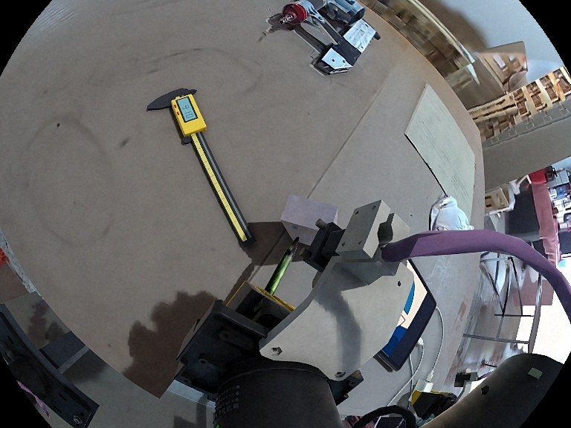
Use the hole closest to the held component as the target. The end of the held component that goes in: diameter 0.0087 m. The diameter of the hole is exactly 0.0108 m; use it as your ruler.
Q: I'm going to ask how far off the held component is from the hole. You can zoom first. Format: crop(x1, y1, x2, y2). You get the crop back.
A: crop(240, 200, 340, 300)
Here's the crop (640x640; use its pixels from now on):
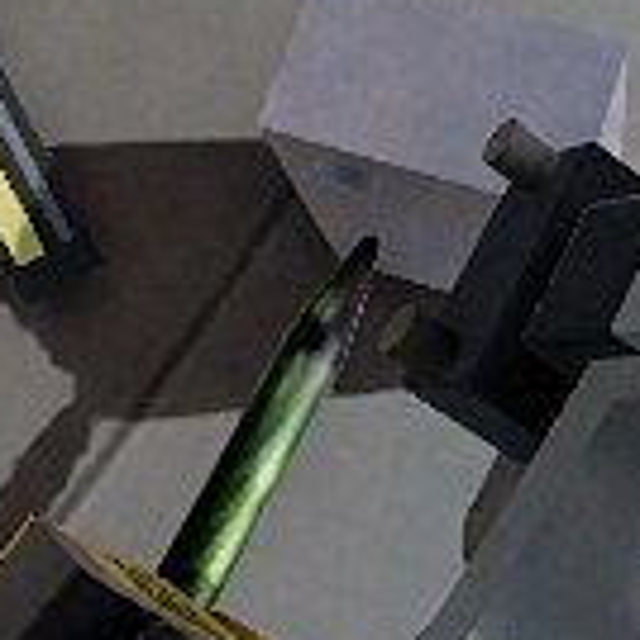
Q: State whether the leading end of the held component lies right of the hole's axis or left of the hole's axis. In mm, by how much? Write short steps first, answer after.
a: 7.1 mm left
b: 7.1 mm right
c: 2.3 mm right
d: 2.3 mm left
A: Leading end at (374, 234), hole at (346, 175)
Gap along the axis ≈ 6.4 mm
Pushed straight in, it lands at (388, 197)
Its miss has a component of 46.5 px right
Scale that way ≈ 6.52 px/mm
Offset = 46.5 / 6.52 = 7.1 mm
Answer: b
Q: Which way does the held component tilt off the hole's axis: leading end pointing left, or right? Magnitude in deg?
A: Right, 7°
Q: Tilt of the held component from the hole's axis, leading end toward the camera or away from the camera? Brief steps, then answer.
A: If it were straight, the held component would be seen about 77° from end-on
It's seen about 68° from end-on
Its rear end leans 77 - 68 = 9° toward the camera, so its leading end points away from the camera
Answer: Away
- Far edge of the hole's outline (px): (344, 184)
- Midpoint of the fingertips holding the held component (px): (159, 626)
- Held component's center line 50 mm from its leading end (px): (222, 519)
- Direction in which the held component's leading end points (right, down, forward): [0.45, -0.78, 0.44]
